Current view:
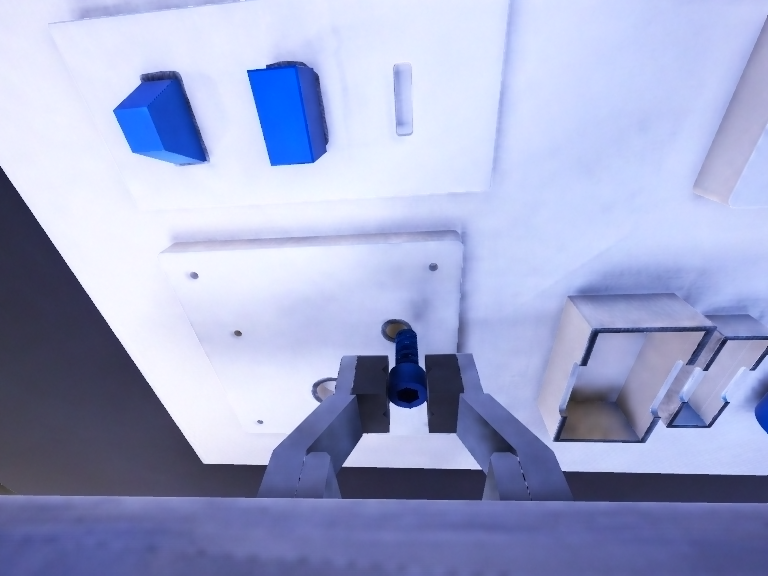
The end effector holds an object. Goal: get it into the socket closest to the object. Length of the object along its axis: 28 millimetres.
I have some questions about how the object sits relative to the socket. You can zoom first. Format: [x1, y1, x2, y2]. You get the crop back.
[330, 270, 470, 410]
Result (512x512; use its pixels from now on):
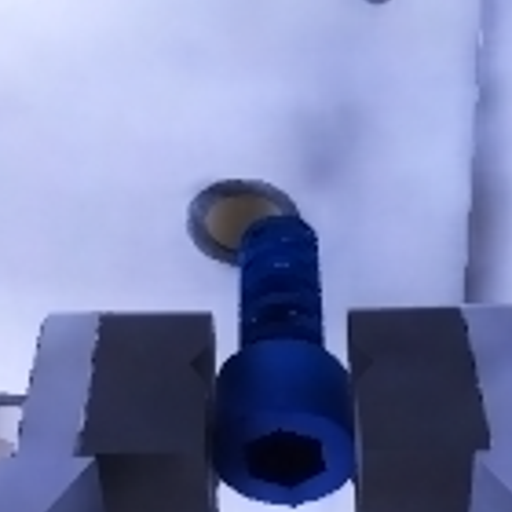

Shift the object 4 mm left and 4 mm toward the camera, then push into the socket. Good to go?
No. That move goes the wrong way. Move the object 4 mm left and 4 mm away from the camera. Then push it straight in.

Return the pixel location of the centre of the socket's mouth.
[245, 225]

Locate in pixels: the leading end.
[278, 241]

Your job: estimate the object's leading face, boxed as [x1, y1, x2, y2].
[240, 210, 317, 270]

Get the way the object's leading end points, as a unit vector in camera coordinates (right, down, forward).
[0.04, -0.53, 0.85]

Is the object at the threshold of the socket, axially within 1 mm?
no

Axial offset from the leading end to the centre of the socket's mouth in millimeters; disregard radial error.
7 mm

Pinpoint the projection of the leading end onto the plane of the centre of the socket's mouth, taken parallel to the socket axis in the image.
[278, 197]

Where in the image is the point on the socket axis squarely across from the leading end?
[243, 268]
